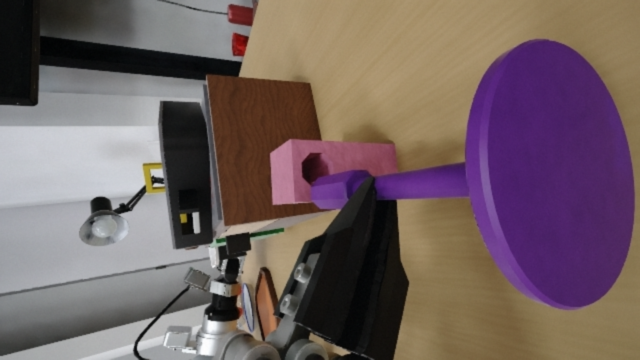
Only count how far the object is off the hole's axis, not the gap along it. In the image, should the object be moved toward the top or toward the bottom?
Top

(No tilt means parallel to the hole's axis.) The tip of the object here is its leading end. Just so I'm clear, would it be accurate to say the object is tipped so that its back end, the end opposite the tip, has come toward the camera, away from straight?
Yes

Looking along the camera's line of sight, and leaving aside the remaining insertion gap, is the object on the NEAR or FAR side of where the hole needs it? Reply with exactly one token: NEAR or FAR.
NEAR

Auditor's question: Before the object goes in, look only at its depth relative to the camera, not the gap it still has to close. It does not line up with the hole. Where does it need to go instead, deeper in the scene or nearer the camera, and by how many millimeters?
Deeper in the scene, 4.5 mm
